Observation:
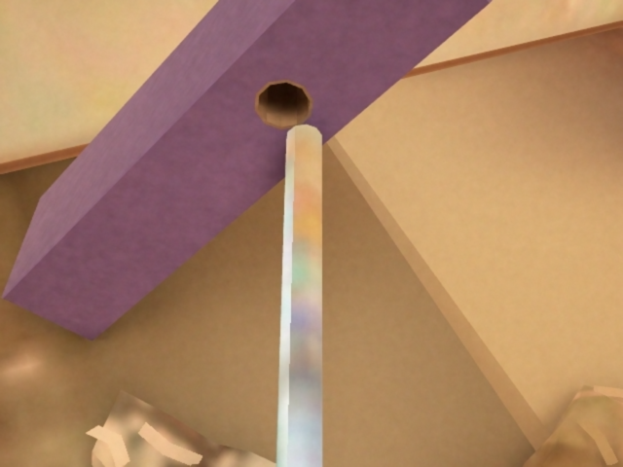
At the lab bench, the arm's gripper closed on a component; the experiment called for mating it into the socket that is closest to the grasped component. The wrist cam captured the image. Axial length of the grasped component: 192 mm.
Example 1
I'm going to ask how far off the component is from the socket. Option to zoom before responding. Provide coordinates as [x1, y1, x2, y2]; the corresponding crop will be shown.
[180, 30, 430, 280]
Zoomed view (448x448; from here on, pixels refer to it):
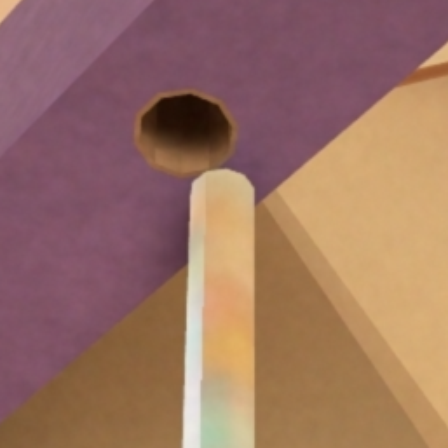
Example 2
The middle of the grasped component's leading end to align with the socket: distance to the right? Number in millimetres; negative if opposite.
-3.8
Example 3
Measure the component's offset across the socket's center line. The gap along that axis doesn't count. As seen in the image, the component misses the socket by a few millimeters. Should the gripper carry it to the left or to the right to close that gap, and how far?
To the left, 3.8 mm
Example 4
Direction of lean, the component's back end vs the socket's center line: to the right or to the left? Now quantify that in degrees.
1 degree left
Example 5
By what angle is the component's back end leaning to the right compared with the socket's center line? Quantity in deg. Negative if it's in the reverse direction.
-1
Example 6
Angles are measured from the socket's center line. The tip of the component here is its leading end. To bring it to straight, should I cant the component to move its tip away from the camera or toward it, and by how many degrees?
Tip away from the camera, 8°
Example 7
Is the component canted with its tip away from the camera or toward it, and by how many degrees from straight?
Tip toward the camera, 8°
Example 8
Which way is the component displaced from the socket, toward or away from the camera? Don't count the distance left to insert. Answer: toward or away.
away
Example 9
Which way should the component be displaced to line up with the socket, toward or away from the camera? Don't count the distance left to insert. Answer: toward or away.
toward
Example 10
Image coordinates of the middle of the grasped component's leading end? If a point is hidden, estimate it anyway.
(222, 180)
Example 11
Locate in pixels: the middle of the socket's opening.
(185, 134)
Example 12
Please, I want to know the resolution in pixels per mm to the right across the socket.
9.9
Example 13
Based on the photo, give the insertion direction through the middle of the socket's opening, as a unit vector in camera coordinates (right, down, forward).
[-0.02, -0.69, 0.72]
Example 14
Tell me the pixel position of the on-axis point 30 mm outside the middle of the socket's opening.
(181, 333)
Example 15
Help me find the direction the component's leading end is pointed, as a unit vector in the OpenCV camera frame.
[0.00, -0.79, 0.62]
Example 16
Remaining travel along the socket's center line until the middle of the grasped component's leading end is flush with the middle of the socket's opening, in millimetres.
1.9 mm
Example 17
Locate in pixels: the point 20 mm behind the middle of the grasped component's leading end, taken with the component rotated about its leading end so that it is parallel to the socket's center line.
(224, 309)
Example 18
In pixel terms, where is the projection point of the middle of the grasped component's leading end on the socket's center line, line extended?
(185, 144)
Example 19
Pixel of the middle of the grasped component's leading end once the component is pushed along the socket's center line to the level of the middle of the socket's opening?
(222, 170)
